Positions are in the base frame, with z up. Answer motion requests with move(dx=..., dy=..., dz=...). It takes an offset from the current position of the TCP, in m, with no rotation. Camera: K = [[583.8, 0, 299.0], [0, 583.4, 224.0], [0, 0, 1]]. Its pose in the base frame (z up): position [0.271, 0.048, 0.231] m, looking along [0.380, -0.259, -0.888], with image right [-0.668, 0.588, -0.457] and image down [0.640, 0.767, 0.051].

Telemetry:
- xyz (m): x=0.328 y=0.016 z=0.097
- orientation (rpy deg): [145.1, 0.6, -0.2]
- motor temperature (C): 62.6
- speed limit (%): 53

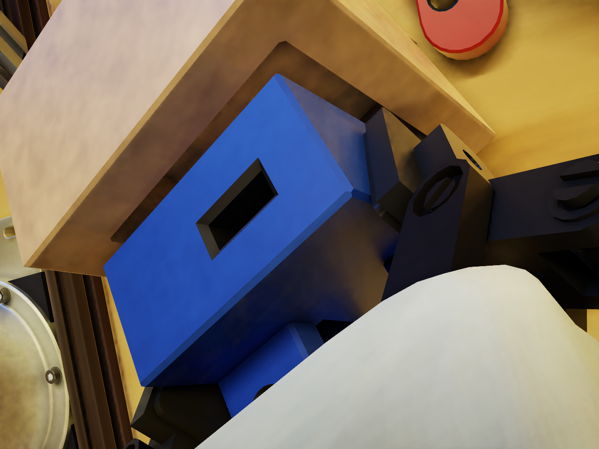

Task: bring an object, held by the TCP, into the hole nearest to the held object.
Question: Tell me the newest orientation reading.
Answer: [145.1, 0.6, -0.2]

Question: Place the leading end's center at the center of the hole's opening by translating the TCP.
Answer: move(dx=0.000, dy=-0.007, dz=-0.011)

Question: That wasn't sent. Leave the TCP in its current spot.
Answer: move(dx=0.000, dy=0.000, dz=0.000)
